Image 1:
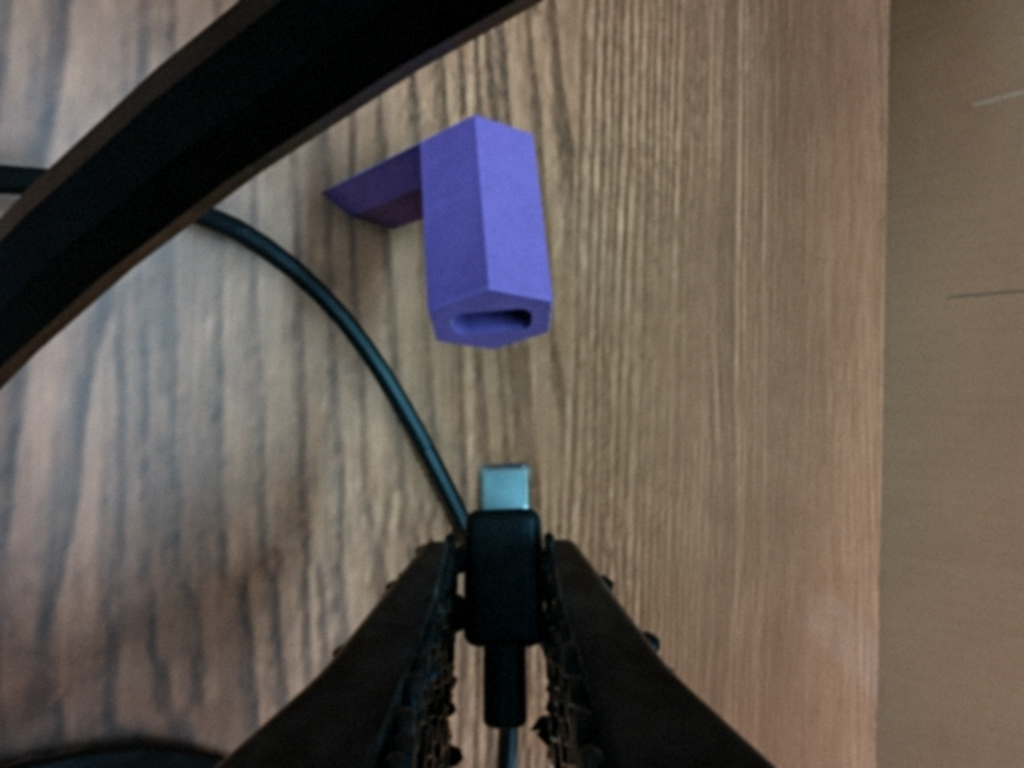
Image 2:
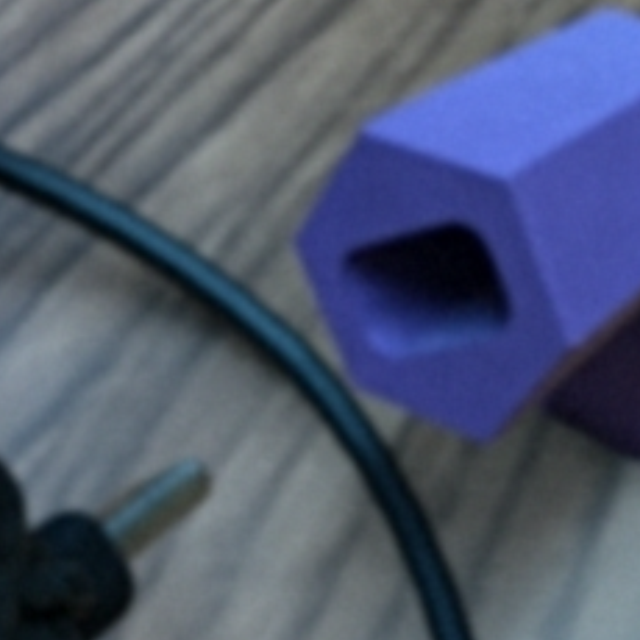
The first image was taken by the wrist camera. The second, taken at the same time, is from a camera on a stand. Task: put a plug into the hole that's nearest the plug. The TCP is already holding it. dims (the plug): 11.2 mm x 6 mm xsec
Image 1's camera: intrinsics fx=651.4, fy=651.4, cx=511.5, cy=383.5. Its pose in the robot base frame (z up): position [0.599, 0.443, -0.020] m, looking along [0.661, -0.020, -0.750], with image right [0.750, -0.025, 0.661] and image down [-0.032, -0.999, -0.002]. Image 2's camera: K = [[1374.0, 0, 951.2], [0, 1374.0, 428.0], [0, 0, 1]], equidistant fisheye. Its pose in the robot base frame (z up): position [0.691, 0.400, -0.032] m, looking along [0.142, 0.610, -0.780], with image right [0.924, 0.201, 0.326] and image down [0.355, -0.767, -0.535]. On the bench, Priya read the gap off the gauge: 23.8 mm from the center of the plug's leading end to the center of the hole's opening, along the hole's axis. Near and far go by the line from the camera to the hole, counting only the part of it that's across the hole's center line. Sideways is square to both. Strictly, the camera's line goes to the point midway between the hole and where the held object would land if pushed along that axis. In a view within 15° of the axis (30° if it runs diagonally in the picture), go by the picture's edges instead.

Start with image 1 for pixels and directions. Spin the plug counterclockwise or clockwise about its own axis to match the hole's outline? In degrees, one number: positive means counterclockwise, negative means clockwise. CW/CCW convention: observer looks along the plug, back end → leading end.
-10
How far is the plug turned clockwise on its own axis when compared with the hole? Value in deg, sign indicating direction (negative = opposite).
-10
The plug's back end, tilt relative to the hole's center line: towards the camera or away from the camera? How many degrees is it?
Away, 1 degree
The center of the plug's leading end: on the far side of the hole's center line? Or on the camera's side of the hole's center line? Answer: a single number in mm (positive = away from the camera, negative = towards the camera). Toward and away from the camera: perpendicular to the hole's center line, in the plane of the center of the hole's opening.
0.5
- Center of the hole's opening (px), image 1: (491, 322)
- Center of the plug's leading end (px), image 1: (503, 463)
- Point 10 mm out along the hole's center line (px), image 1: (496, 378)
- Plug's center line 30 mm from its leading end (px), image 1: (504, 677)
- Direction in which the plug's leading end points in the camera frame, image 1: [-0.01, -0.94, 0.33]
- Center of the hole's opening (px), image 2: (422, 291)
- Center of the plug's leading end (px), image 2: (178, 484)
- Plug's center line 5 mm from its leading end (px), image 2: (112, 536)
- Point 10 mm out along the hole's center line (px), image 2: (328, 359)
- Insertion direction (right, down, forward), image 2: [0.26, -0.47, 0.84]
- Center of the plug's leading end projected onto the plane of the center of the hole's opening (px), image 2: (425, 298)
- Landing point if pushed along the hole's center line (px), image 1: (491, 323)
